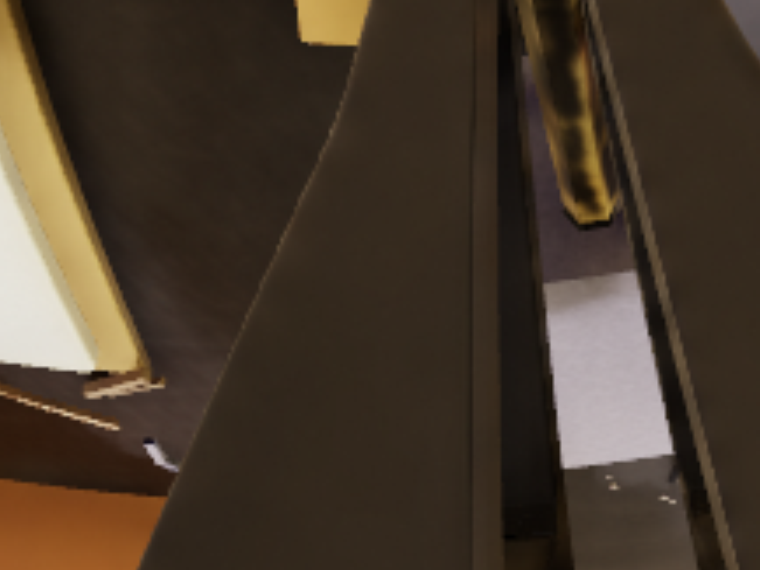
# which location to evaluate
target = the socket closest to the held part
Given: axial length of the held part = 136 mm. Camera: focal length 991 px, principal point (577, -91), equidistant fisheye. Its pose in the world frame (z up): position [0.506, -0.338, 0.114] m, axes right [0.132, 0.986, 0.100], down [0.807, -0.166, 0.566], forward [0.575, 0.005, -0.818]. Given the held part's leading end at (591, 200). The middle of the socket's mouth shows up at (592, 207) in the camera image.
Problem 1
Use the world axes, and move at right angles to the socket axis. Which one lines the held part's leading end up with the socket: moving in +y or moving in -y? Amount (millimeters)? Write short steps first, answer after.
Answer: Move right ≈ 0.0 mm, along [0.01, 1.00, -0.04]
Move away from the camera ≈ 1.6 mm, along [0.00, -0.04, -1.00]
y: 0.0 × 1.0 + 1.6 × -0.04 = -0.1 mm
So: -y, 0.1 mm
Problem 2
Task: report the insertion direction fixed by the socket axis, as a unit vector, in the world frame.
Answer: [1.00, -0.01, 0.00]
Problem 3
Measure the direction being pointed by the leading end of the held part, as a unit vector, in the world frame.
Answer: [0.99, -0.01, -0.12]
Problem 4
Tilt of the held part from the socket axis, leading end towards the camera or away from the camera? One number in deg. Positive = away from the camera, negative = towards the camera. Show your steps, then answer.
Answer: If it were straight, the held part would be seen about 38° from end-on
It's seen about 31° from end-on
Its tail end leans 38 - 31 = 7° towards the camera, so its leading end points away from the camera
So: 7
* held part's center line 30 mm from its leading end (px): (563, 57)
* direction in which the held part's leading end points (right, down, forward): [0.11, 0.74, 0.67]
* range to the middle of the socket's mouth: 13.4 cm
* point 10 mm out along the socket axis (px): (583, 160)
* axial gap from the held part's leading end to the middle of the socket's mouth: 3.6 mm
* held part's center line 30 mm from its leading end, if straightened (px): (559, 33)
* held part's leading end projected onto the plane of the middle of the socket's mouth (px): (594, 217)
